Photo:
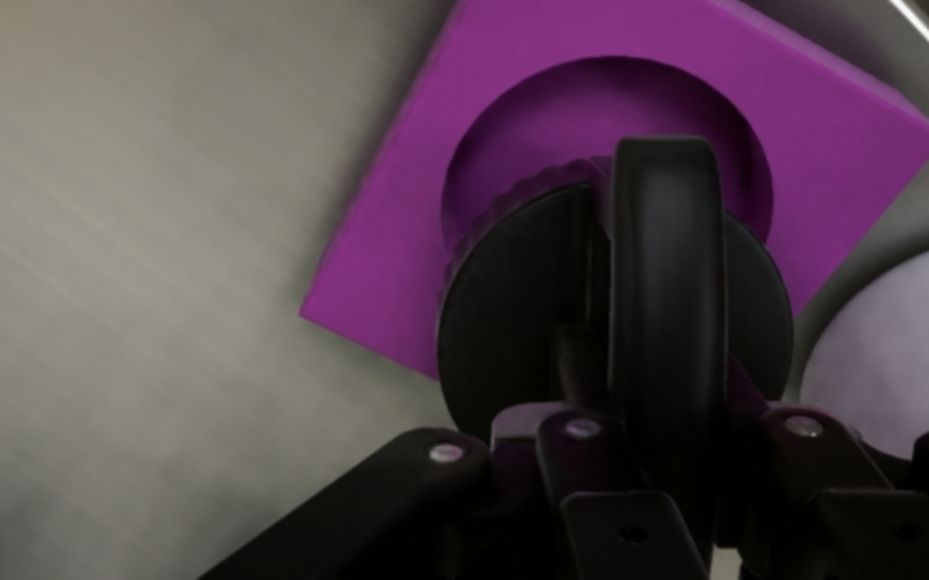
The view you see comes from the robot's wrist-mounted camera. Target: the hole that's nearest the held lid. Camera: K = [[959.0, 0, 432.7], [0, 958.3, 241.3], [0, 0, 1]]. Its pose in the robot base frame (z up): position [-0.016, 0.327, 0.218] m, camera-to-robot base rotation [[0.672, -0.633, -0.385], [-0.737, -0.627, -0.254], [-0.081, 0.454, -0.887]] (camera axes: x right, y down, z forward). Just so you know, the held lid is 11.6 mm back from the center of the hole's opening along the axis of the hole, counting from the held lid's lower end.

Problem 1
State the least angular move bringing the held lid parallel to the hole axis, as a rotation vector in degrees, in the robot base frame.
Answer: [6, -12, 0]

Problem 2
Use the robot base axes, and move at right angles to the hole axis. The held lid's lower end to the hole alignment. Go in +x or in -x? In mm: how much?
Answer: +x, 13.9 mm

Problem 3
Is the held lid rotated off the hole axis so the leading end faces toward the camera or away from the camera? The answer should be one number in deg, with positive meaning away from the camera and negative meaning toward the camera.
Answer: 12

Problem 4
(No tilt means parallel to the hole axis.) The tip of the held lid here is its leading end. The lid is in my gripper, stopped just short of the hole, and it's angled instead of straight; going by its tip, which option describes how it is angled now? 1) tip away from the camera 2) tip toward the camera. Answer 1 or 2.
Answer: 1

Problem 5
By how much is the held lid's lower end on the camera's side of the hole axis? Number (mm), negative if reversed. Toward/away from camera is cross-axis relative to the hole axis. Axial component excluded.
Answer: -17.9

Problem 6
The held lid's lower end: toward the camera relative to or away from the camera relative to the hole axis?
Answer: Away

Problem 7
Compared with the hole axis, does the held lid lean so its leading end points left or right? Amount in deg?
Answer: Left, 6°

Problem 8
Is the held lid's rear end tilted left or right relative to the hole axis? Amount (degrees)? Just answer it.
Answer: Right, 6°

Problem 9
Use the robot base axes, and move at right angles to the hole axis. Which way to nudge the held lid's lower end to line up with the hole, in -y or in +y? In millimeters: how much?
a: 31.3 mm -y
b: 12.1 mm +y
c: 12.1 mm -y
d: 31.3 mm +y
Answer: b

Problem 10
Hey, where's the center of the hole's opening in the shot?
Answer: (604, 216)

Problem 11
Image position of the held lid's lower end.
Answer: (599, 318)

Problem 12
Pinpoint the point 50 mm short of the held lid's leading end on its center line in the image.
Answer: (646, 417)

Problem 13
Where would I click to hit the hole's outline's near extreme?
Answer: (580, 58)

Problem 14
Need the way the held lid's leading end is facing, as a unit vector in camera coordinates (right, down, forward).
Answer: [0.01, -0.24, 0.97]

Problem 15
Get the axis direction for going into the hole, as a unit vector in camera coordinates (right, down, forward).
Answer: [0.08, -0.45, 0.89]

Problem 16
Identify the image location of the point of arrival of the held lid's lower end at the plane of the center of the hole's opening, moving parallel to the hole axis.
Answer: (595, 291)

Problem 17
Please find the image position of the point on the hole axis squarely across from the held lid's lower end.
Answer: (608, 240)
